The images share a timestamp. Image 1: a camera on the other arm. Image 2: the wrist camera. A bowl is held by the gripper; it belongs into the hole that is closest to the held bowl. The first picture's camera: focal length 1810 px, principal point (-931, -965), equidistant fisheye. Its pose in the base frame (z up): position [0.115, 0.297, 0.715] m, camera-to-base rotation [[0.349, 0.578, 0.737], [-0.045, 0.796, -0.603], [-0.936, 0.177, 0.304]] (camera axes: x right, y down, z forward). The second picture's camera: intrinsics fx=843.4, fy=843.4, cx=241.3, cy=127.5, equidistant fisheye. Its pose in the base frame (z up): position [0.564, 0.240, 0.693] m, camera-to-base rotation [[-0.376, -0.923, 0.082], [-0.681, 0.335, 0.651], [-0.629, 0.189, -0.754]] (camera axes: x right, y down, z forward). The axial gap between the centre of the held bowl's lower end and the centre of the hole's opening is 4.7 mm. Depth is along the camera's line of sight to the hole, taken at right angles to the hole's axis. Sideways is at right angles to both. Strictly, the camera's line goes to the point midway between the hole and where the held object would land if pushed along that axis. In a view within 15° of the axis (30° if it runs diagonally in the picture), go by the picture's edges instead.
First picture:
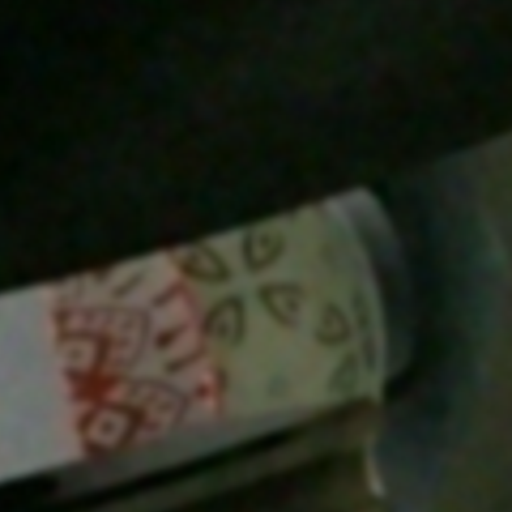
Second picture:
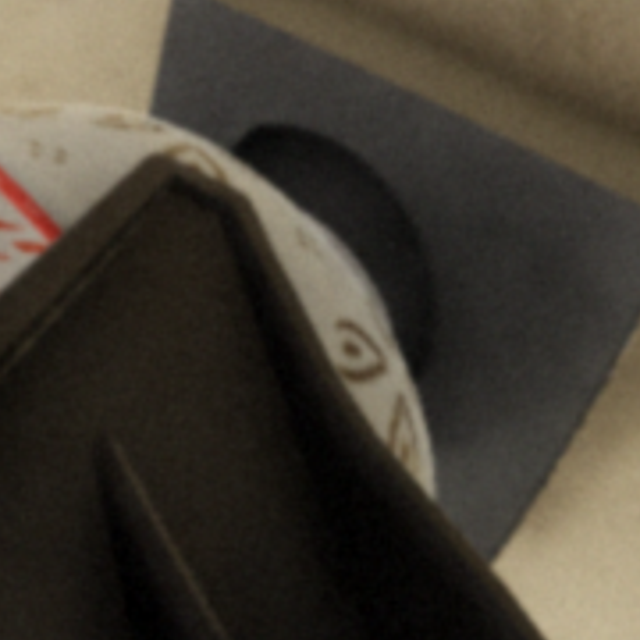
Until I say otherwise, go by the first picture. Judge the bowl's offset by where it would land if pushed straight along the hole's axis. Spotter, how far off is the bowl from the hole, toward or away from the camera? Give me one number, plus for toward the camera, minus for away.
+5.2 mm

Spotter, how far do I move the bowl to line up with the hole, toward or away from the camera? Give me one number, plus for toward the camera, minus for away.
-5.2 mm

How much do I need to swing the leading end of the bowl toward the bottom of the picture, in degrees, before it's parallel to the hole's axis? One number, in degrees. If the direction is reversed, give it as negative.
9.9

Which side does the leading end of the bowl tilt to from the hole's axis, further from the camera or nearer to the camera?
Further
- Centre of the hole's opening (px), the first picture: (380, 277)
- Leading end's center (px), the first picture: (367, 276)
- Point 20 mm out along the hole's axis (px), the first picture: (297, 299)
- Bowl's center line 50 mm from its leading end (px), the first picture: (162, 363)
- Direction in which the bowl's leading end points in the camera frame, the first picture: [0.96, -0.25, -0.13]
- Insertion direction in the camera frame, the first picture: [0.94, -0.18, -0.30]
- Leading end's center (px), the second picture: (290, 315)
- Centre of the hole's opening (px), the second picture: (289, 283)
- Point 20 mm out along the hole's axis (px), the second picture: (220, 321)
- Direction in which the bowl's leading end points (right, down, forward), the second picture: [0.69, -0.33, 0.64]
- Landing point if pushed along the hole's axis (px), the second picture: (305, 306)
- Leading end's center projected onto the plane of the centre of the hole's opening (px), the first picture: (387, 271)

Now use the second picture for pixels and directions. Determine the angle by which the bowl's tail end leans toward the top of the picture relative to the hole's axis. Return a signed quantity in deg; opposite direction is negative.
-3.9
